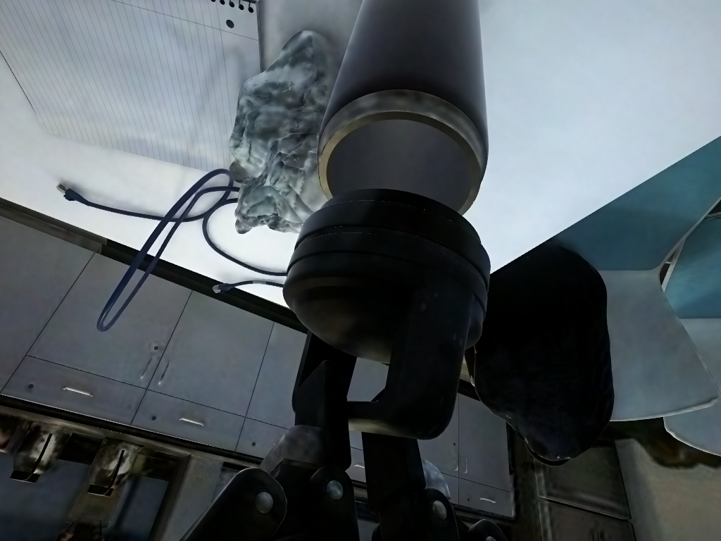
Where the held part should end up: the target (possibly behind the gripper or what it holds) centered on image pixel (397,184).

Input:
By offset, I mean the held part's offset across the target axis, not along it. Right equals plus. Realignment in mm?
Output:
-2 mm

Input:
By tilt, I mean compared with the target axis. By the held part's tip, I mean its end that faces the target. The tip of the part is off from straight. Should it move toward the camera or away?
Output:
away

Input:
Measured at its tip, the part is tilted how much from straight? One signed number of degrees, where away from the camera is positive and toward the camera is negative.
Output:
-8.7°

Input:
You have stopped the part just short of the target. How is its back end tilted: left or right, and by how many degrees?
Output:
Left, 4.9°

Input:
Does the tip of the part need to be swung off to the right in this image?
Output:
No.

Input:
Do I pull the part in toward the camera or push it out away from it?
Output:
Push it out away from the camera, 3 mm.

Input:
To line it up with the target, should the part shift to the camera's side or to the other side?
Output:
the other side
